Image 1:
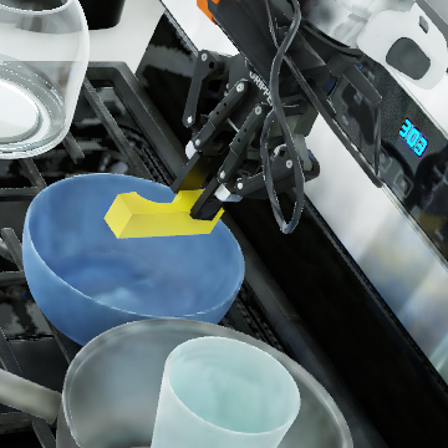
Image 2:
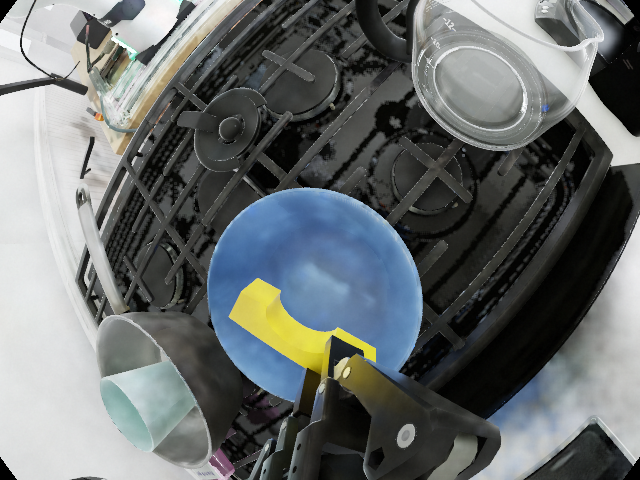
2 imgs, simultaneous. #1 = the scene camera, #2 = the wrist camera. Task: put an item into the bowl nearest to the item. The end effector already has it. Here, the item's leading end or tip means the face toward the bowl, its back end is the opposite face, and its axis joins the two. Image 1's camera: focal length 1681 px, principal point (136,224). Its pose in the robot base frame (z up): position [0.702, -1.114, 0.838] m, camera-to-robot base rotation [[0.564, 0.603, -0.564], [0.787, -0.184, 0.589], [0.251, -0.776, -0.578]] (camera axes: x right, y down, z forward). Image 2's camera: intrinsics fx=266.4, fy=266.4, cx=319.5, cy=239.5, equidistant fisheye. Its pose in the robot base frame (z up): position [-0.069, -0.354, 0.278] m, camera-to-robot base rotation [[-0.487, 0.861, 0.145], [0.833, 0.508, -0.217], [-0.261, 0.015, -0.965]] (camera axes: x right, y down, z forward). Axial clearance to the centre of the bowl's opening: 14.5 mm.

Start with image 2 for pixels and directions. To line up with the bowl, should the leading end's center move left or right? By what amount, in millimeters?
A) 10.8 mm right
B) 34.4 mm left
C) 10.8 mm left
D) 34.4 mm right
C

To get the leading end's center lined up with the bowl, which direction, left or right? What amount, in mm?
10.8 mm left

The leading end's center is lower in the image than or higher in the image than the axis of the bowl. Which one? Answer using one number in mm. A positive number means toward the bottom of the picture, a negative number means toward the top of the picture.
8.1

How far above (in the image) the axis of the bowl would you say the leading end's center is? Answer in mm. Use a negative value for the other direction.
-8.1

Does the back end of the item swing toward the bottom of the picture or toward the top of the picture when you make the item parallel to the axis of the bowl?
Up

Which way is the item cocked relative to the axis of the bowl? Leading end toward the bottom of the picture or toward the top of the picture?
Up

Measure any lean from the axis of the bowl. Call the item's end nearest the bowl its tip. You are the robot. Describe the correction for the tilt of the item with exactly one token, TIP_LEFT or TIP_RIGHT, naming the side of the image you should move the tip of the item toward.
TIP_RIGHT

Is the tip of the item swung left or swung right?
It's swung left.
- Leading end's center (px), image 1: (156,225)
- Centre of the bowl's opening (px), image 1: (136,242)
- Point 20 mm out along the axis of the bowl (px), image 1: (143,221)
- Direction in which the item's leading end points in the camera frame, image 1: [-0.43, 0.72, 0.55]
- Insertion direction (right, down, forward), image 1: [-0.25, 0.78, 0.58]
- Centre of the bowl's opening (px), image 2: (300,307)
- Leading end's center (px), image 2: (309,326)
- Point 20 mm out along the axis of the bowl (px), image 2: (290,315)
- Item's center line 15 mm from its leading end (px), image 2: (303,337)
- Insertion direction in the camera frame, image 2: [0.26, -0.02, 0.97]
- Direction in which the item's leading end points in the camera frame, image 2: [0.20, -0.19, 0.96]
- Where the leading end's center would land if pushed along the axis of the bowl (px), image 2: (315,319)
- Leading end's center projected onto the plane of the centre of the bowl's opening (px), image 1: (151,240)

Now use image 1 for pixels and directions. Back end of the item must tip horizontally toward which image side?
Left

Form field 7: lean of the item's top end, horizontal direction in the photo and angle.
Right, 10.7°
